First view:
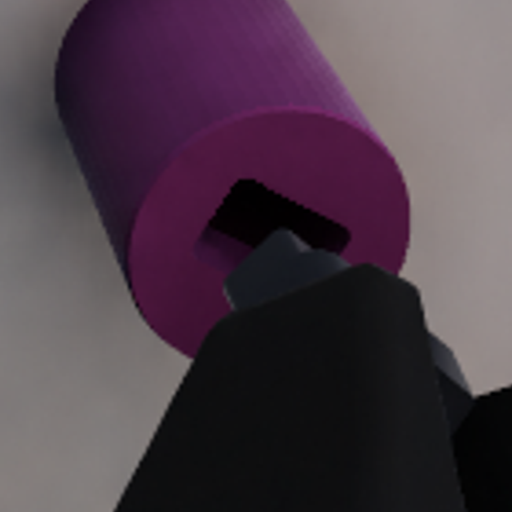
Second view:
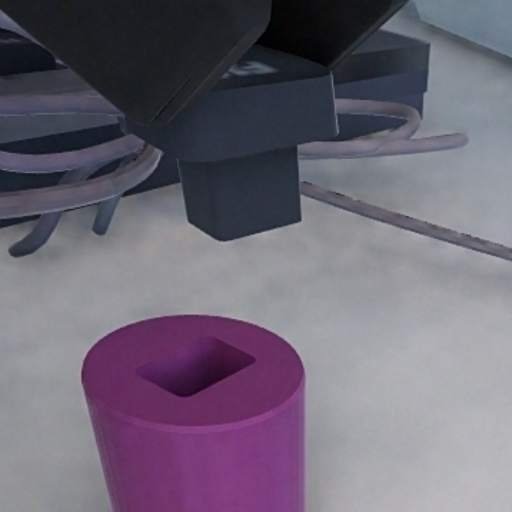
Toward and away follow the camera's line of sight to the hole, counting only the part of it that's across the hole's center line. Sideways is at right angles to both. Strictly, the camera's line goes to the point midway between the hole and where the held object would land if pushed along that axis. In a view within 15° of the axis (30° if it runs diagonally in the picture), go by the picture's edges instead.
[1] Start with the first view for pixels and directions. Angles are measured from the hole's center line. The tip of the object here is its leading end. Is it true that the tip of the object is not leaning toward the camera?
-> No
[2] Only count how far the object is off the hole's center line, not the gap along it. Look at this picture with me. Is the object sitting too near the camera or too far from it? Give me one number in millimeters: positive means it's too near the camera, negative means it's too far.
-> +5.5 mm
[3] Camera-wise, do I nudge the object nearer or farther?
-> farther
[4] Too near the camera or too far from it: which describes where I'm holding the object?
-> Too near the camera.
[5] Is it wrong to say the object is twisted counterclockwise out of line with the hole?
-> Yes
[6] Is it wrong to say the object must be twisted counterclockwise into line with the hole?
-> No
